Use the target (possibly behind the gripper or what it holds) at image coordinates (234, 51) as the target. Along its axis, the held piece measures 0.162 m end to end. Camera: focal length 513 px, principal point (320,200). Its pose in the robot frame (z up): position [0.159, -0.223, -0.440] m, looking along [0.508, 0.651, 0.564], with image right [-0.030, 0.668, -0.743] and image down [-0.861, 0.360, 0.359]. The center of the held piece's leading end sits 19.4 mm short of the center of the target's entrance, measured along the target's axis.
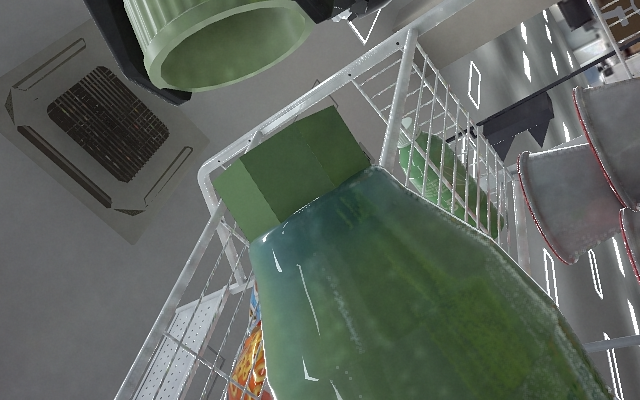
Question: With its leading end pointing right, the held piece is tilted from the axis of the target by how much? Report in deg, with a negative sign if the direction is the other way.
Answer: -9

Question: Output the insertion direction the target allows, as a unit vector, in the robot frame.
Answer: [0.84, -0.55, 0.01]

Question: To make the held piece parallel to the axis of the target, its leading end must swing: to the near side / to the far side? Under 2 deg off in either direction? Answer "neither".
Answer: Far side

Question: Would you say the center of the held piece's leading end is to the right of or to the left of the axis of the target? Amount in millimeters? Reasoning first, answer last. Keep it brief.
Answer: Leading end at (275,146), target at (234,51)
Gap along the axis ≈ 19.4 mm
Pushed straight in, it lands at (234,50)
Its miss has a component of 0.2 px left
Scale that way ≈ 5.41 px/mm
Offset = 0.2 / 5.41 = 0.0 mm
Final answer: 0.0 mm

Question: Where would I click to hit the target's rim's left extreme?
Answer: (163,80)

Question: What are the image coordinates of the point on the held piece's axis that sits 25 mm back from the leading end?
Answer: (349,261)

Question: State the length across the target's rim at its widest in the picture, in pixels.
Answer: 153

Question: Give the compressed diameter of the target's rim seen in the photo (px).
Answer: 63

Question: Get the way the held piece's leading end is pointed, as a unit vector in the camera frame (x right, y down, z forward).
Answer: [-0.54, -0.84, 0.00]

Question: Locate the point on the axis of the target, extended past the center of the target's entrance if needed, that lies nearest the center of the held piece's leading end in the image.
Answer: (275,146)

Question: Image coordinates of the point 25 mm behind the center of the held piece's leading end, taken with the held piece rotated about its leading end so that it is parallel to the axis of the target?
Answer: (330,273)
